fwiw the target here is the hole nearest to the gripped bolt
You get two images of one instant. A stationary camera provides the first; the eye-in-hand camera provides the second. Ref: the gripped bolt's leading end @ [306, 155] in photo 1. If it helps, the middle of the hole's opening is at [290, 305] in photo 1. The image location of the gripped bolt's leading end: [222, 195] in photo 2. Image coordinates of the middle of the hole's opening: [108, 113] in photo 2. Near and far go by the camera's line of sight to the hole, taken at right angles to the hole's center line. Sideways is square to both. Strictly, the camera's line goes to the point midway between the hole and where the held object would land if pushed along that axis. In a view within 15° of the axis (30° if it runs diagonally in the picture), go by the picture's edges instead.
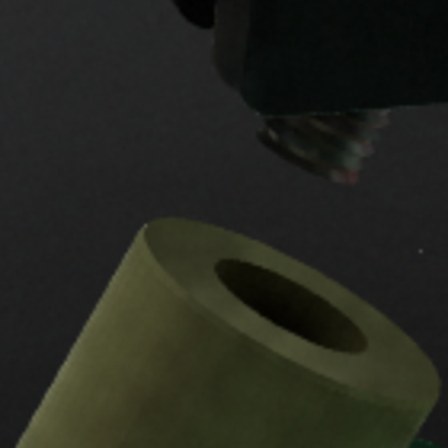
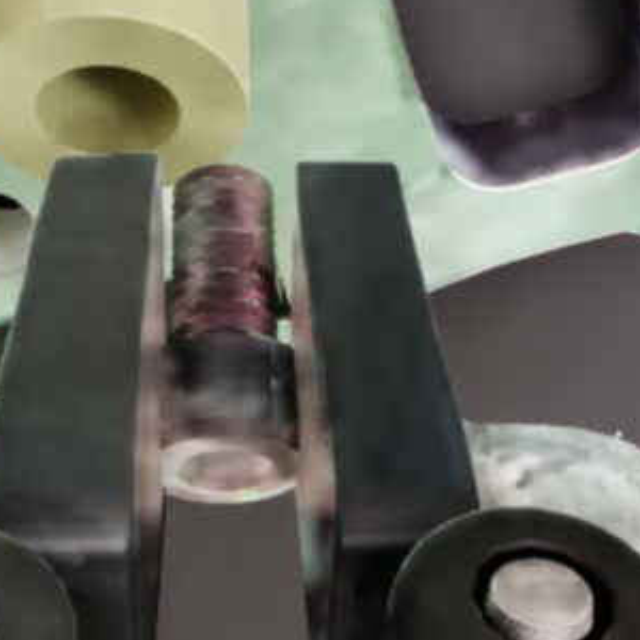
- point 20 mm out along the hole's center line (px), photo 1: [437, 61]
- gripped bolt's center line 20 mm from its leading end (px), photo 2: [225, 424]
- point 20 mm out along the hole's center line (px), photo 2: [96, 329]
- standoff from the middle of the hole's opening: 8 mm
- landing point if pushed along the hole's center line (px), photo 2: [222, 115]
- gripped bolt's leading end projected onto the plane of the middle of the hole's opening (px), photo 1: [252, 247]
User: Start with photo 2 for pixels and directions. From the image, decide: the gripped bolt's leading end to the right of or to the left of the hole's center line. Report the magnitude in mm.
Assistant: right, 9 mm
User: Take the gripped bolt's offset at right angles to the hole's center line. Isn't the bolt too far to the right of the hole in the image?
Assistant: Yes
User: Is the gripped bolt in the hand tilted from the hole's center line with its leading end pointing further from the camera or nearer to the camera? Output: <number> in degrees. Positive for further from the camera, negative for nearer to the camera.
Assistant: 2
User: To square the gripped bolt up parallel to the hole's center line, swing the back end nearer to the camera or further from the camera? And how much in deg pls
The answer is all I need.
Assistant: further, 2°
